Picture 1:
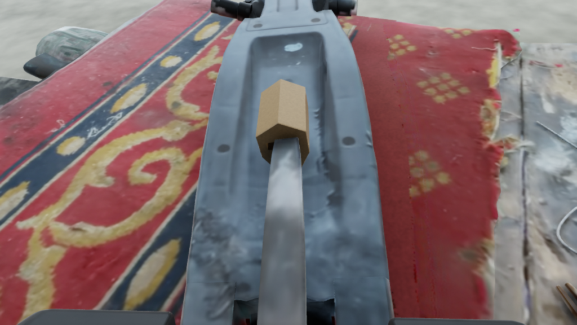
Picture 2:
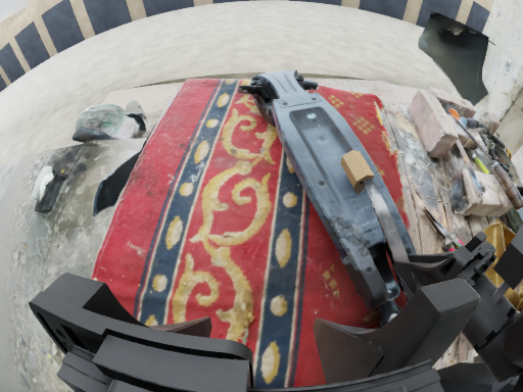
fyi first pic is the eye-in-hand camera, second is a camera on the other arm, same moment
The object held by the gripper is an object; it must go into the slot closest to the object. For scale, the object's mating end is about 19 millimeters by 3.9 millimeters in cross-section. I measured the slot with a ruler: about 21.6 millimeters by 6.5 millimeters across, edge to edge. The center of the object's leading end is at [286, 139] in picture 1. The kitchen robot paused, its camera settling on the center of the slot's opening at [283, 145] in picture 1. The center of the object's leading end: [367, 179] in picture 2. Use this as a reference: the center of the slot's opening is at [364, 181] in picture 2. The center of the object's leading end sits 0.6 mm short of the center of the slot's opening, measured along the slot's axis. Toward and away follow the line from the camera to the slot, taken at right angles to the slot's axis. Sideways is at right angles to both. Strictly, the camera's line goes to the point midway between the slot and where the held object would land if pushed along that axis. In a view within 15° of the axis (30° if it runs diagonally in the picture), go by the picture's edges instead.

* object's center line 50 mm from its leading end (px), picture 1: [284, 208]
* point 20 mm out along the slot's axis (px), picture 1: [282, 168]
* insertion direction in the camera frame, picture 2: [-0.26, -0.83, 0.49]
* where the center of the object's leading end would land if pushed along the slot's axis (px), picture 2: [366, 179]
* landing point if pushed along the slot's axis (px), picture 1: [286, 138]

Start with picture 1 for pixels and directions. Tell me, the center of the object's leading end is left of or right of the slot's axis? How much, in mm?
right, 2.1 mm

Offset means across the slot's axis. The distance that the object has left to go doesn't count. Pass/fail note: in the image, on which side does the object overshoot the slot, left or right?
Right

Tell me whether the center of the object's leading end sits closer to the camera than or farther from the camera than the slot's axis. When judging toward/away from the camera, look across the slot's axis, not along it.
closer

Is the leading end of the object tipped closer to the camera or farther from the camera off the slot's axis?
closer

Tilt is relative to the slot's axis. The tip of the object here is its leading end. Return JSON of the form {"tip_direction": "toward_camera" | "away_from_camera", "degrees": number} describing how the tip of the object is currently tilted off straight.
{"tip_direction": "toward_camera", "degrees": 5}

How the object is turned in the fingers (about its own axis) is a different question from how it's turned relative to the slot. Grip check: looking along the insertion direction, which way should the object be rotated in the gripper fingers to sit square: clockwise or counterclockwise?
Clockwise

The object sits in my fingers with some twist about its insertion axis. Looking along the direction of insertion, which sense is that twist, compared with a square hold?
Counterclockwise

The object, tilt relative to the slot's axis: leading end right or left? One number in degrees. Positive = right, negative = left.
0

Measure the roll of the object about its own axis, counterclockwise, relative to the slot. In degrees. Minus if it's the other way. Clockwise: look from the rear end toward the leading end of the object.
1
